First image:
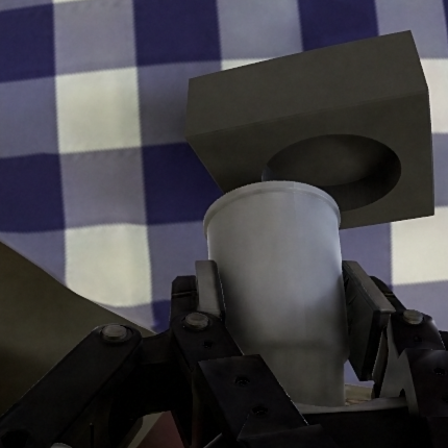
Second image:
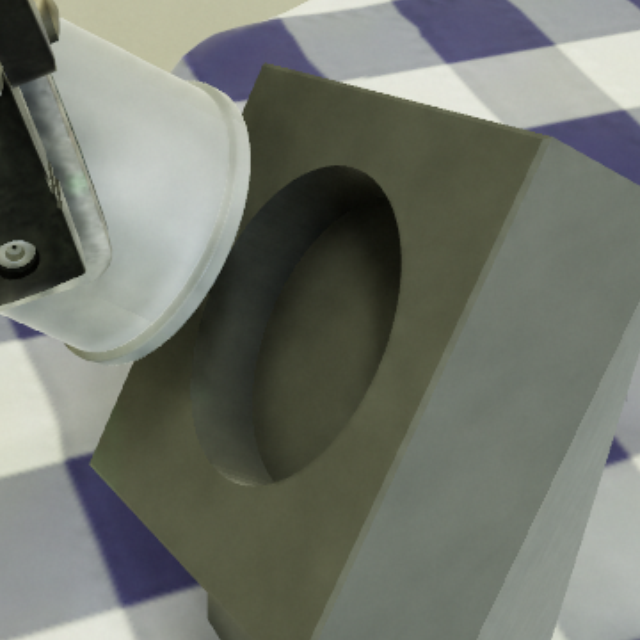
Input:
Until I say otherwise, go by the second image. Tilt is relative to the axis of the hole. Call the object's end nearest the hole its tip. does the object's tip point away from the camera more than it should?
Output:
yes
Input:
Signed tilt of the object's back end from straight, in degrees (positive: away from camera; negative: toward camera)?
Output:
-5°
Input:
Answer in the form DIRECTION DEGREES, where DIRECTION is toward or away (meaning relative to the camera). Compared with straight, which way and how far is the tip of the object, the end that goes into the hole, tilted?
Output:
away 5
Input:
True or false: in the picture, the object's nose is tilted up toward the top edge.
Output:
False
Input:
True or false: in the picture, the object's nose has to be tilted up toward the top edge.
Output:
True
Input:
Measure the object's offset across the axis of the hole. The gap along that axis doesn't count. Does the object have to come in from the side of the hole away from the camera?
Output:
Yes
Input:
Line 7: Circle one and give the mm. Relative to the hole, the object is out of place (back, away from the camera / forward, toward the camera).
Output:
Back, away from the camera, 20.3 mm
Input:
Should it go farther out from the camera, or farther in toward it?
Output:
Farther in toward the camera, 20.3 mm.
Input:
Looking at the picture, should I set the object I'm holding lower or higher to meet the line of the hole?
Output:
lower
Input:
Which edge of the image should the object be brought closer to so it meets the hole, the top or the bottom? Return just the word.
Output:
bottom
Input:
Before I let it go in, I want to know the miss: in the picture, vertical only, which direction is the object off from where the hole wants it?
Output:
Up
